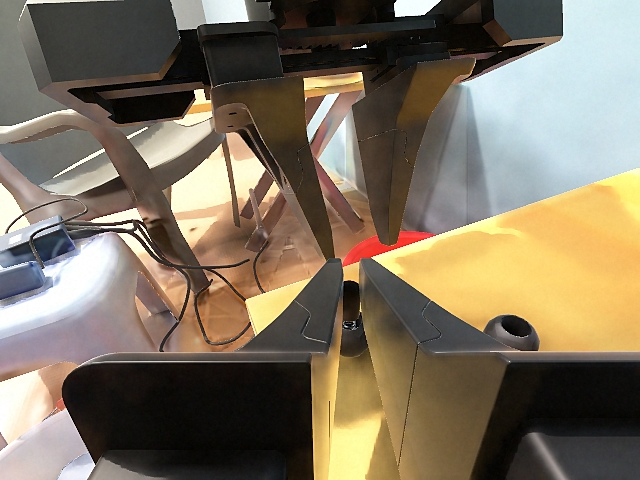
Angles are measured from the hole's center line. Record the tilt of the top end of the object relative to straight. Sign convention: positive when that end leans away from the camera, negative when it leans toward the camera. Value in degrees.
9°
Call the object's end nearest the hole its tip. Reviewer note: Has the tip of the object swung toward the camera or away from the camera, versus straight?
The tip has swung 9° toward the camera.
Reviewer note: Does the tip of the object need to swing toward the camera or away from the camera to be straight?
The tip needs to swing 9° away from the camera.
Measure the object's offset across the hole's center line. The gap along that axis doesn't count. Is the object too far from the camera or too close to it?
Too close to the camera, by 2.0 mm.
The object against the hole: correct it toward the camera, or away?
away
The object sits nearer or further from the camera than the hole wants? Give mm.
Nearer, 2.0 mm.
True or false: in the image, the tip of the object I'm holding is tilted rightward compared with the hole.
False
